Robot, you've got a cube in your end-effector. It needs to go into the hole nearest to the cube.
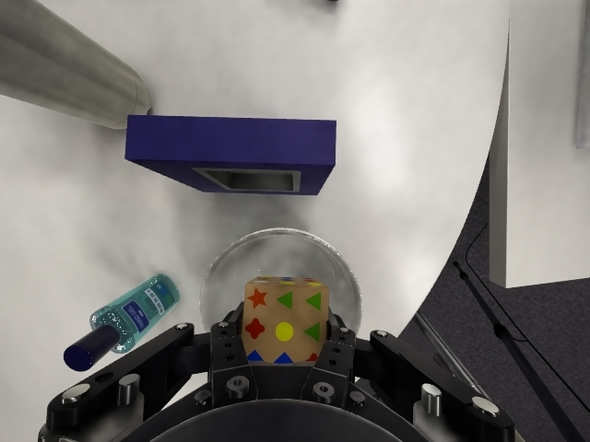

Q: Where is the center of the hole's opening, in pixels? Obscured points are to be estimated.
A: [256, 182]
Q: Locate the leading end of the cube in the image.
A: [287, 279]
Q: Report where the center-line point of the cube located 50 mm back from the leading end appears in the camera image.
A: [284, 350]
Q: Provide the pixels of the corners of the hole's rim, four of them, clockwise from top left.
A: [202, 170], [292, 173], [293, 190], [230, 188]
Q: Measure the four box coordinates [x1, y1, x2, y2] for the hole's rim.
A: [202, 170, 293, 190]
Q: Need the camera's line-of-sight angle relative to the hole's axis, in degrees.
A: 77.2°
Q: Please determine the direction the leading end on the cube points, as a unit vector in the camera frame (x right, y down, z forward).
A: [0.03, -0.99, 0.17]
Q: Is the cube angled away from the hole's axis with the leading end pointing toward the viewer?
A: No
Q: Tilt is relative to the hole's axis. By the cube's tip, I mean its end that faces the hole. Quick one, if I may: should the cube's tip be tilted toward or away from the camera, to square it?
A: Toward
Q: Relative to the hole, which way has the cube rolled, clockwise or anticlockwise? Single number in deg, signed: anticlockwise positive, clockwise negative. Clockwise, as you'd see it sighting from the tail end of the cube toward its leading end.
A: -1.9
